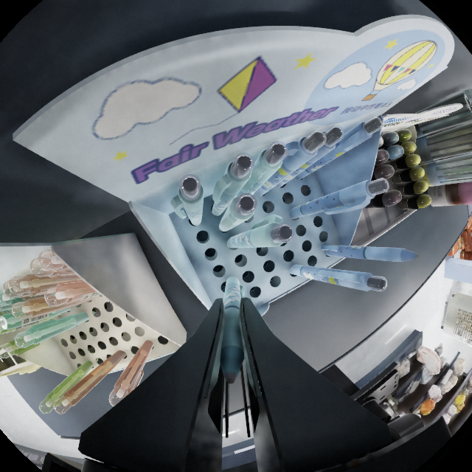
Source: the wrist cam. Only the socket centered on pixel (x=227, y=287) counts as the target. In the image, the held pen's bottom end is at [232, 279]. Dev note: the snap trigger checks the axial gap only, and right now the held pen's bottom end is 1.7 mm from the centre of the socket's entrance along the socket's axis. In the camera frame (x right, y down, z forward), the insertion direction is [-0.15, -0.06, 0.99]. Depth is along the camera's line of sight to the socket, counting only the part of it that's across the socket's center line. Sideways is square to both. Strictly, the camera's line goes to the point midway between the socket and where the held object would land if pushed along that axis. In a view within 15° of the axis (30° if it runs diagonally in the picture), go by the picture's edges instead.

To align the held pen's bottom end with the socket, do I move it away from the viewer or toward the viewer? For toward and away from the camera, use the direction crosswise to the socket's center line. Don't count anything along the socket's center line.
Away
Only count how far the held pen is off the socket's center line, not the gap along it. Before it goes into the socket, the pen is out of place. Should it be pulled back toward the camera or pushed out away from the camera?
Pushed out
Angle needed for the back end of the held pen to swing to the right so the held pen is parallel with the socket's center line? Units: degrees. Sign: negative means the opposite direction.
6.4
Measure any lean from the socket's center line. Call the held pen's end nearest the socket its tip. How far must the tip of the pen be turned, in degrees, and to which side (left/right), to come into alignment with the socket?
6.4 degrees, left
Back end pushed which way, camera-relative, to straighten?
Away from the camera.
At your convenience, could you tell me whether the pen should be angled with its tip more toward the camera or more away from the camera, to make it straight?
Toward
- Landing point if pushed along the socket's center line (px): [232, 279]
